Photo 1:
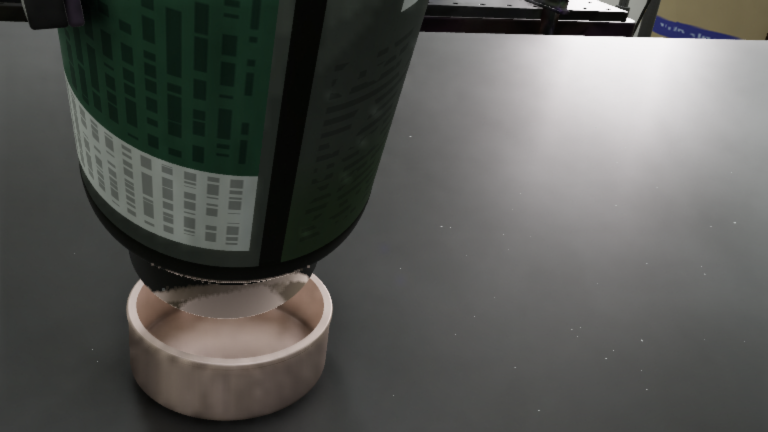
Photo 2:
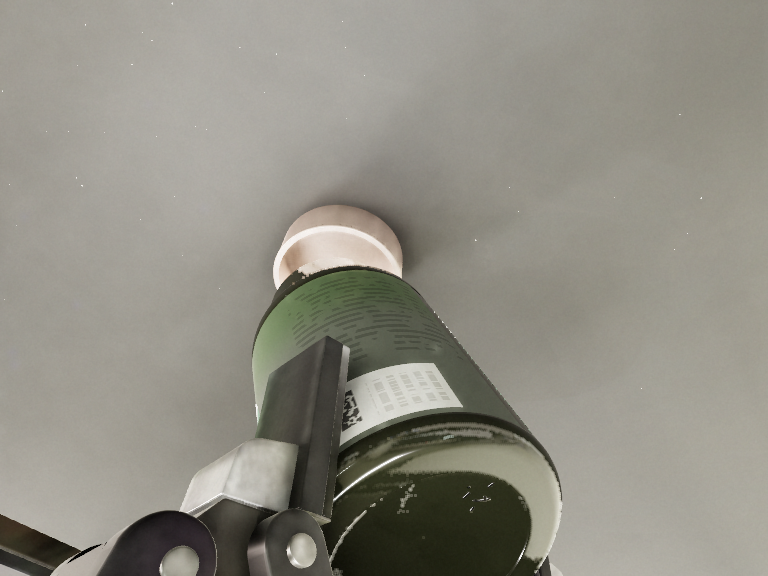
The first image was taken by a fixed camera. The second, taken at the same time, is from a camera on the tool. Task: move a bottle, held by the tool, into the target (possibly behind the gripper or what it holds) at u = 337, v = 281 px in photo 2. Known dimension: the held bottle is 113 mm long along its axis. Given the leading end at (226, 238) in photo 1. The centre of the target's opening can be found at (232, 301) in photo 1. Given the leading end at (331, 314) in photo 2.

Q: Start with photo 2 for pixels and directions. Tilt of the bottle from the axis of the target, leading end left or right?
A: left
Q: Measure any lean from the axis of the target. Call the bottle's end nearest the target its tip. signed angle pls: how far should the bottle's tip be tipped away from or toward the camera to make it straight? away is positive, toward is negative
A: -17.8°
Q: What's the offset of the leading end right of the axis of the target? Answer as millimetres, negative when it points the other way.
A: 0.4
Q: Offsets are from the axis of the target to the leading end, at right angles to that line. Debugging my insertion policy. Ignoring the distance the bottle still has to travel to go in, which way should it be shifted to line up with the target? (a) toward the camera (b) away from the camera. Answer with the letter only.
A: a
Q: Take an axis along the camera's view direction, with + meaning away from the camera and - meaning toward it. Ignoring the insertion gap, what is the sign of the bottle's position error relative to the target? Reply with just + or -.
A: +
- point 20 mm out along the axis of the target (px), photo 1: (234, 236)
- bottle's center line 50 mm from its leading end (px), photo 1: (238, 91)
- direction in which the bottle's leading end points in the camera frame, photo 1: [-0.21, 0.62, 0.75]
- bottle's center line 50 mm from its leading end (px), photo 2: (361, 386)
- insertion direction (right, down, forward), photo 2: [0.06, -0.62, 0.78]
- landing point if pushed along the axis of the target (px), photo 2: (337, 285)
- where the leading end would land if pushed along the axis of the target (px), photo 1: (225, 299)
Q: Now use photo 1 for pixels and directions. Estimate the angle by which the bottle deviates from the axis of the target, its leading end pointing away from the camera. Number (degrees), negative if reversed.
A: 23.3
